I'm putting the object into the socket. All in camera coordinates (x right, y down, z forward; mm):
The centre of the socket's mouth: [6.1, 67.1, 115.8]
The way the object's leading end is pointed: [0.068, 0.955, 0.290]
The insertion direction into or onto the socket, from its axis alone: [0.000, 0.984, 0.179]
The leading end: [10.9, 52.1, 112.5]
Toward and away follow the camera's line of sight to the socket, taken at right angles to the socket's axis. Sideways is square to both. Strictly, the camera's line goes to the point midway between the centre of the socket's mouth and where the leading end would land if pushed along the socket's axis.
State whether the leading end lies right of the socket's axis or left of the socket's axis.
Right

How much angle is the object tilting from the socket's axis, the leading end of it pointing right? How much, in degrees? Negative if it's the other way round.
+3

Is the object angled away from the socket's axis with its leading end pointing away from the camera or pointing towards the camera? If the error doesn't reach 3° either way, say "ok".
Away
